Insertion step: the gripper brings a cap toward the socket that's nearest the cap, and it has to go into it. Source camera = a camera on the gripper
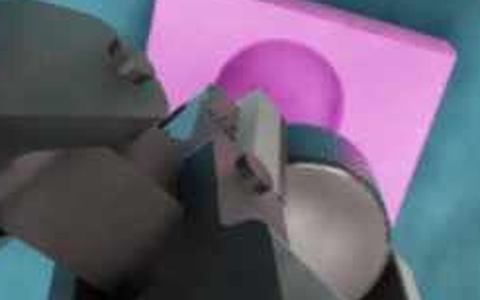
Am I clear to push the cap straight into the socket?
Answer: No. Tilt the cap's rear end 2° away from the camera, pivoting on its leading end. Shift the cap 3.6 mm left and 1.2 mm toward the camera. Then push it straight in.
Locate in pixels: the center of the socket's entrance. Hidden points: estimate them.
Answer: (278, 105)
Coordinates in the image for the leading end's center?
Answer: (296, 202)
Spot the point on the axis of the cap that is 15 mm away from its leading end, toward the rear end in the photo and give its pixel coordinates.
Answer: (299, 240)
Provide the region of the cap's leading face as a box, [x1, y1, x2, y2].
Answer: [211, 122, 378, 275]
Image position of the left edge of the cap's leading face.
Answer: (211, 203)
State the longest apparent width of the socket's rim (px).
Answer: 133 px
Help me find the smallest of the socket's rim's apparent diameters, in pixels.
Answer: 127 px
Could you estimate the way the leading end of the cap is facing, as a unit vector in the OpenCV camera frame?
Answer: [-0.07, -0.45, 0.89]
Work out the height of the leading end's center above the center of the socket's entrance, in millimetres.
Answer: 49.4 mm
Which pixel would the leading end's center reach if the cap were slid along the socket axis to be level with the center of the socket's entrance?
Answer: (293, 110)
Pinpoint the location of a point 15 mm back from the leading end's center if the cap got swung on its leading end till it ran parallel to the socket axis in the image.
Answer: (297, 243)
